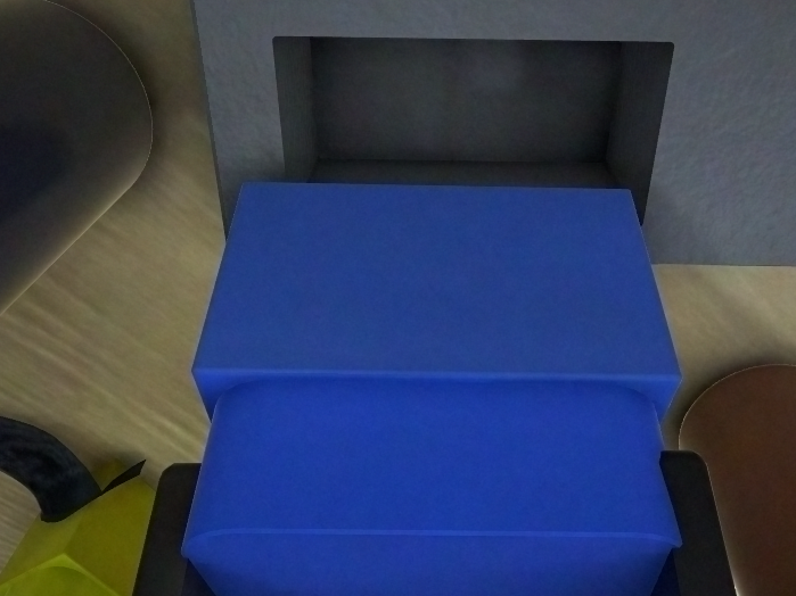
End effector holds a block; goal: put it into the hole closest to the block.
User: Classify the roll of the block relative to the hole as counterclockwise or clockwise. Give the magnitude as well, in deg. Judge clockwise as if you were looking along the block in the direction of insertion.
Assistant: Clockwise, 1°

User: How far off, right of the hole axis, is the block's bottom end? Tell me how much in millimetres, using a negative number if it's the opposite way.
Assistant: -6.5

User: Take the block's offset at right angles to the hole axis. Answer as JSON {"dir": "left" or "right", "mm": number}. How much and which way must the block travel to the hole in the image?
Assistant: {"dir": "right", "mm": 6.5}

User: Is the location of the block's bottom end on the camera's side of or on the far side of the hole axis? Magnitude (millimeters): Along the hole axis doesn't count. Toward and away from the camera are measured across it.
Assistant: Far side, 19.0 mm

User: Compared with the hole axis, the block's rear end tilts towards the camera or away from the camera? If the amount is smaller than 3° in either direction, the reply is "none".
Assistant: Away

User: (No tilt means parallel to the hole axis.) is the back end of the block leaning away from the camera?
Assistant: yes

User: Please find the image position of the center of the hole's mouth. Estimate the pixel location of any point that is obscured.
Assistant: (469, 138)

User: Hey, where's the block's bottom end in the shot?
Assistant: (434, 255)

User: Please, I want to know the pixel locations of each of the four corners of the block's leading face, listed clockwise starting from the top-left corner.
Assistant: (241, 181), (631, 189), (594, 315), (269, 310)

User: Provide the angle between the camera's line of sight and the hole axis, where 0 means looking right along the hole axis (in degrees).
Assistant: 17°

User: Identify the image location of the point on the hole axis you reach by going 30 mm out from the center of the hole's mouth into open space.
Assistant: (476, 206)

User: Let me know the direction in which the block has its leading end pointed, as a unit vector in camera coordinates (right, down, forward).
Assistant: [0.00, -0.75, 0.66]

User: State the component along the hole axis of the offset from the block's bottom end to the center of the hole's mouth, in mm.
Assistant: 5.5 mm

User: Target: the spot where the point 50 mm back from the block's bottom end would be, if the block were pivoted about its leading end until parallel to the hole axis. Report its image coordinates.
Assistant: (431, 443)

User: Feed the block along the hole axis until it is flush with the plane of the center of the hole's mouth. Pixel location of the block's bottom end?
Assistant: (435, 241)

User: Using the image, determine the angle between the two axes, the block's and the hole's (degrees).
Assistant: 18°
